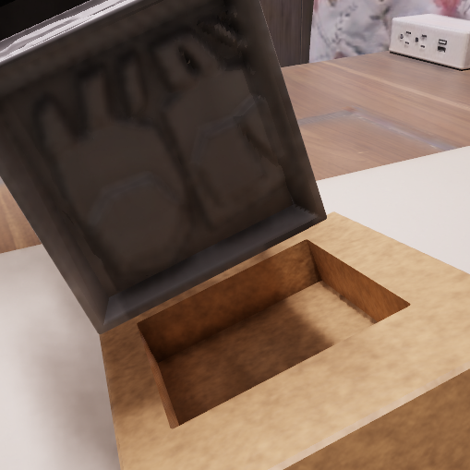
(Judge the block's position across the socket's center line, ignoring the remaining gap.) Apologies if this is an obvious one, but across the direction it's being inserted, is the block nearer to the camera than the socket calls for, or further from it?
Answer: further
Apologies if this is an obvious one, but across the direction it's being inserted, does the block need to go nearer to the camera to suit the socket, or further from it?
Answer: nearer
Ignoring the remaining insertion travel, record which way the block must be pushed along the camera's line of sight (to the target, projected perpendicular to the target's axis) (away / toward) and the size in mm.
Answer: Toward, 5 mm
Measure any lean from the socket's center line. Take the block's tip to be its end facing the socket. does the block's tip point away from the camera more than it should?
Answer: yes
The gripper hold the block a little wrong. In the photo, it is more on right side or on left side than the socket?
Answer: Left side
